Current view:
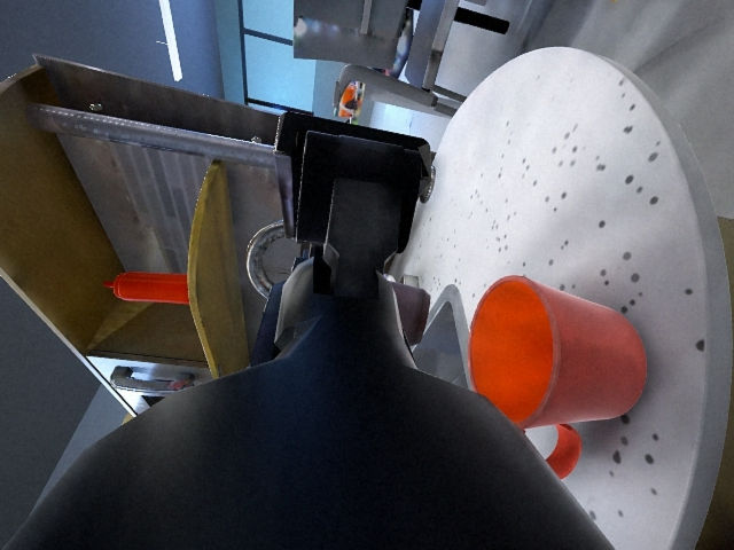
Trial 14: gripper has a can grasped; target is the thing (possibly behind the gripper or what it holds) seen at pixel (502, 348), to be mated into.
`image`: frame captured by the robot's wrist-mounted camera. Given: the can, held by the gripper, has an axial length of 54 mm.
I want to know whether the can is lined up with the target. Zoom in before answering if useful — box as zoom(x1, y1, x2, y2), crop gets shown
zoom(320, 180, 650, 510)
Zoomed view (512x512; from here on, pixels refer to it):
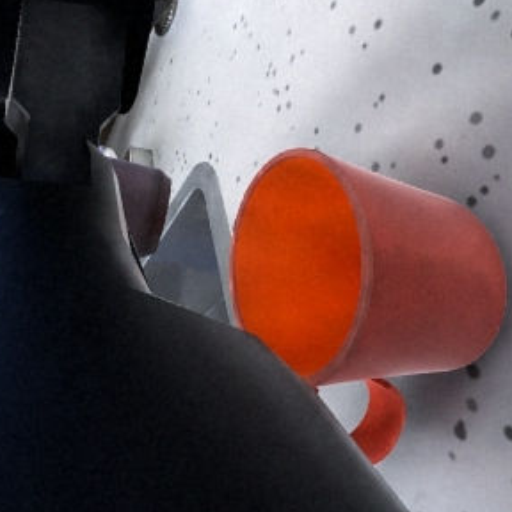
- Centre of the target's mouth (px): (283, 261)
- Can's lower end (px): (162, 216)
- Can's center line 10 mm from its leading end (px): (129, 208)
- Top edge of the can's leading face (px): (171, 176)
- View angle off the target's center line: 58°
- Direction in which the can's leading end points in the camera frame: [0.97, 0.23, -0.11]

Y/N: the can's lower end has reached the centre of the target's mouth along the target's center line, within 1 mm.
No
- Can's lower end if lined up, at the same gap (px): (198, 250)
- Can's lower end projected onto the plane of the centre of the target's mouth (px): (232, 226)

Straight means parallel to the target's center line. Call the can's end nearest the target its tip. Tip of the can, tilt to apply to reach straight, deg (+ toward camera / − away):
-14°

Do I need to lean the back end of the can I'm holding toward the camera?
Yes.

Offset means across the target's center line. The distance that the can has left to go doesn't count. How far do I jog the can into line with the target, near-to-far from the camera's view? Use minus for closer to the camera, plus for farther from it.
-28 mm

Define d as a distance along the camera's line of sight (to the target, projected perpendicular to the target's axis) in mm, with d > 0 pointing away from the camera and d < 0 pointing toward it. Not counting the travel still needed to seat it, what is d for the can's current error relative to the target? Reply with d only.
28

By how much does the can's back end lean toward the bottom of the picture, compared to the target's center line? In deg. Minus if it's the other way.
-7

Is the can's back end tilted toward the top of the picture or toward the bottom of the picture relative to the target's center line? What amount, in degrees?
7° up
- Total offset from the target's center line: 29 mm
